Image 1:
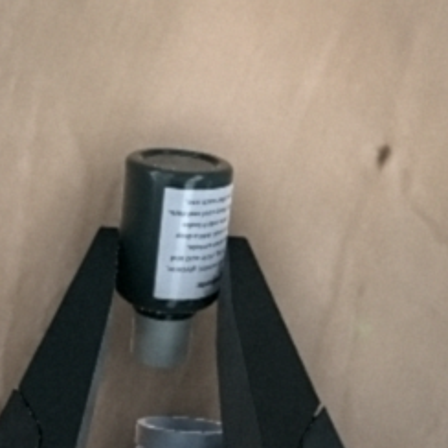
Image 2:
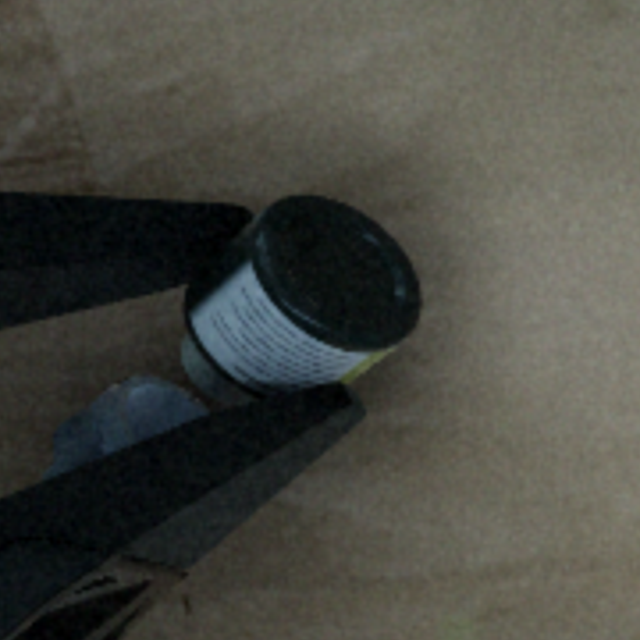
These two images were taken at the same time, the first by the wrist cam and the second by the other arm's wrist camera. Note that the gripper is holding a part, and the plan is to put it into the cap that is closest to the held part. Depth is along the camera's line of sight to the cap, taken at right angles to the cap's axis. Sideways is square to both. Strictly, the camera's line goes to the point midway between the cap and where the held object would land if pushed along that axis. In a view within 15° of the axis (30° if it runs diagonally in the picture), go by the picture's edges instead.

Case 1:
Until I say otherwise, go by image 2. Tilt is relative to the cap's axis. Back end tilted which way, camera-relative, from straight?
Toward the camera.
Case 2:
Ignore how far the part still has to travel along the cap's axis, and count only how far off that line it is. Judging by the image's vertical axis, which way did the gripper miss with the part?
Up
